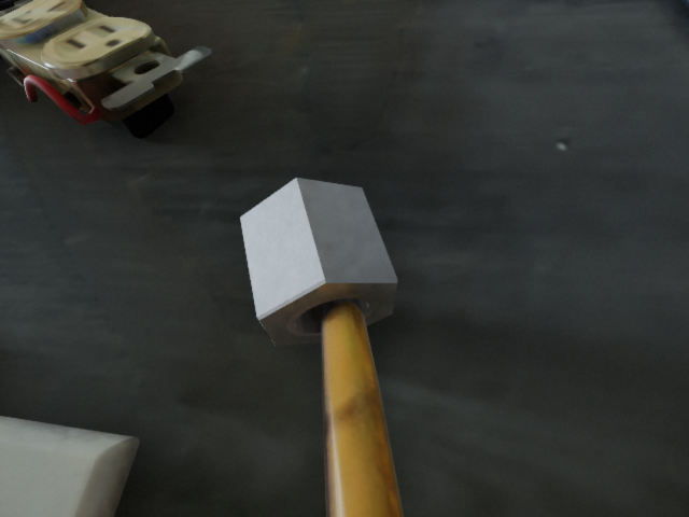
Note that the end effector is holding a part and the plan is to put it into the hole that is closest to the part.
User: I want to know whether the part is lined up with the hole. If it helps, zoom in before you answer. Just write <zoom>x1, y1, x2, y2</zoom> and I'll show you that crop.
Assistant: <zoom>220, 170, 560, 510</zoom>
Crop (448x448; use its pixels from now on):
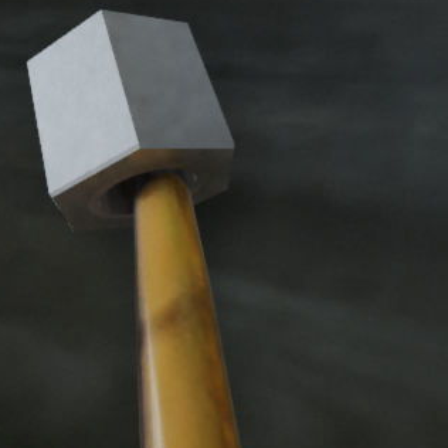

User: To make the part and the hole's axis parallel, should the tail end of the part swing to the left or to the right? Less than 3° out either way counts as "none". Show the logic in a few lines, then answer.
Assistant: Leading end at [161, 187]
20 mm back along its center line: [177, 331]
If it were straight, that would be at [206, 342]
The difference has a component of 24.7 px to the left
At about 9.01 px/mm, that's 24.7 / 9.01 = 2.7 mm
Its tail end leans asin(2.7 / 20) = 8° that way, so its leading end points to the right
Answer: Right

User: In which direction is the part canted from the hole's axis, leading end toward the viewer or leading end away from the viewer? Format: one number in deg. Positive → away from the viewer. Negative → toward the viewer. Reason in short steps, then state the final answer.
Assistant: If it were straight, the part would be seen about 68° from end-on
It's seen about 50° from end-on
Its tail end leans 68 - 50 = 18° toward the viewer, so its leading end points away from the viewer
Answer: 18

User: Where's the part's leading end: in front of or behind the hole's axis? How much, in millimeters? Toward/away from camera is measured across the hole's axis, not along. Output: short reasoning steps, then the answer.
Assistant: Leading end at [161, 187], hole at [148, 193]
Gap along the axis ≈ 1.3 mm
Pushed straight in, it lands at [158, 179]
Its miss has a component of 10.1 px toward the viewer
Scale that way ≈ 2.76 px/mm
Offset = 10.1 / 2.76 = 3.7 mm
Answer: 3.7 mm in front
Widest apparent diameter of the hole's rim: 101 px
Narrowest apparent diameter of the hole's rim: 38 px
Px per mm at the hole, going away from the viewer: 2.6
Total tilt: 20°
